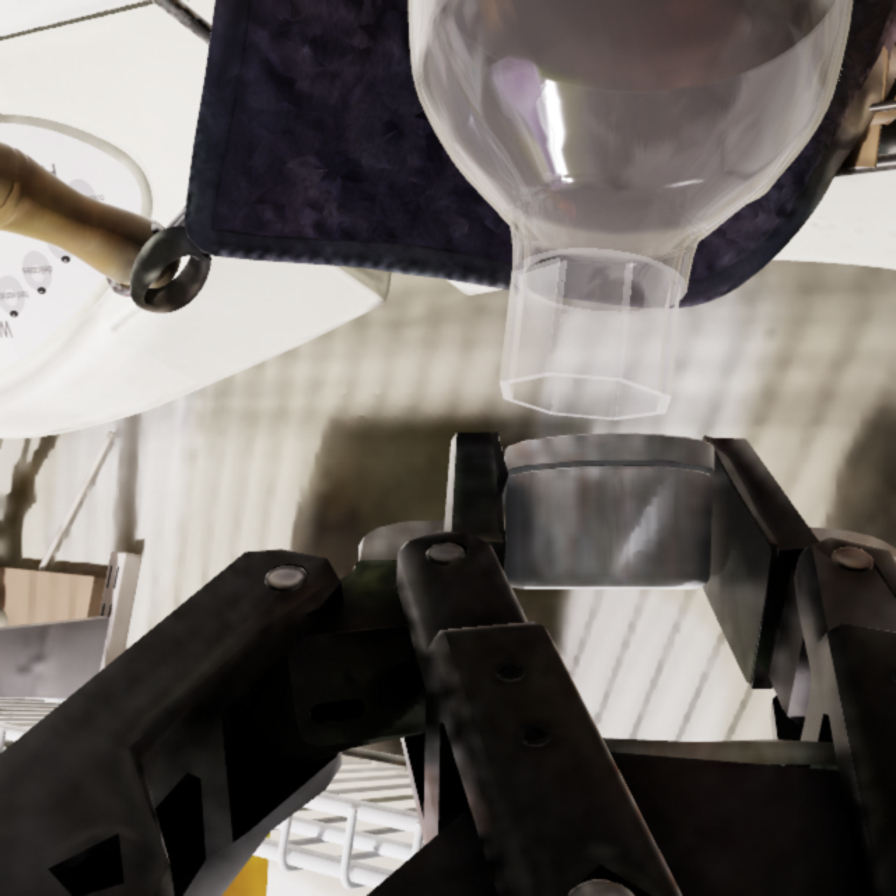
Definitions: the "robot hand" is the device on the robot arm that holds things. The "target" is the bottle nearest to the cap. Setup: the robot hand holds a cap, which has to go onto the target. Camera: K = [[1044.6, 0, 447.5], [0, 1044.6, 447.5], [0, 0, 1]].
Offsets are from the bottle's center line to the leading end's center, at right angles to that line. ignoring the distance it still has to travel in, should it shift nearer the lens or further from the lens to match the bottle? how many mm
nearer the lens, 2.7 mm
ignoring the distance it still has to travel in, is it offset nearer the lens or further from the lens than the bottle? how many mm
further from the lens, 2.7 mm
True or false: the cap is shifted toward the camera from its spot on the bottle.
False
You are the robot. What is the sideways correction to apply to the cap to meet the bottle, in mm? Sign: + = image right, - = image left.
-4.1 mm
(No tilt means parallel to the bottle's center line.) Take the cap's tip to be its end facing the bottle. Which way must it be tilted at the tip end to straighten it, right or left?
right
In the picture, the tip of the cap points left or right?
left
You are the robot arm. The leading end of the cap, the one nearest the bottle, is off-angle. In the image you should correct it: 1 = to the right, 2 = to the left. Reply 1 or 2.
1
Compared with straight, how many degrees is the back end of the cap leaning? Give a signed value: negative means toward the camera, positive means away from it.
+4°
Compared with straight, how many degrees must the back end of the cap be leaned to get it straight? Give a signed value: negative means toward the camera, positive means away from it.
-4°
